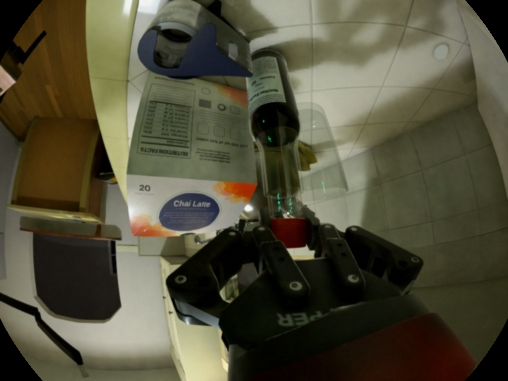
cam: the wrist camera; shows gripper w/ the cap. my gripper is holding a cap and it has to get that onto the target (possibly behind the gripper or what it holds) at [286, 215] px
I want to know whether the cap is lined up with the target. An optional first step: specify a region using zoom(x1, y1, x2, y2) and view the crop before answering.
zoom(240, 190, 340, 290)
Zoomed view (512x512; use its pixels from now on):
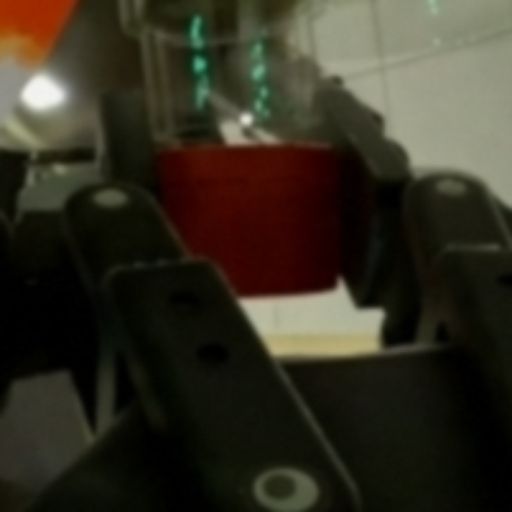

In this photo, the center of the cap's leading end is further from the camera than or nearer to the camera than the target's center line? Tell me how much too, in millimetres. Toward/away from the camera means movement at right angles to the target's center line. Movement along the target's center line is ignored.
Hard to tell from this view: probably between 3.0 mm nearer and 13.0 mm further. I'd look again from closer, or from another side.

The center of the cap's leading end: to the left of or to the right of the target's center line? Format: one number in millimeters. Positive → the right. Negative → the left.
-0.2

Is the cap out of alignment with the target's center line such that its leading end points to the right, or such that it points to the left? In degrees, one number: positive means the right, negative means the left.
+4

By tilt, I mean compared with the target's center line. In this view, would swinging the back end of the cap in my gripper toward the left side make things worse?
Yes
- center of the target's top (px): [236, 130]
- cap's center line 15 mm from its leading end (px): [239, 246]
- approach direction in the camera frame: [-0.07, -0.97, 0.24]
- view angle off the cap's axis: 85°
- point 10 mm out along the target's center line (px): [243, 196]
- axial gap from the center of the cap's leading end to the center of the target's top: 2.6 mm
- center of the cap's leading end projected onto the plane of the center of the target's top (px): [236, 136]
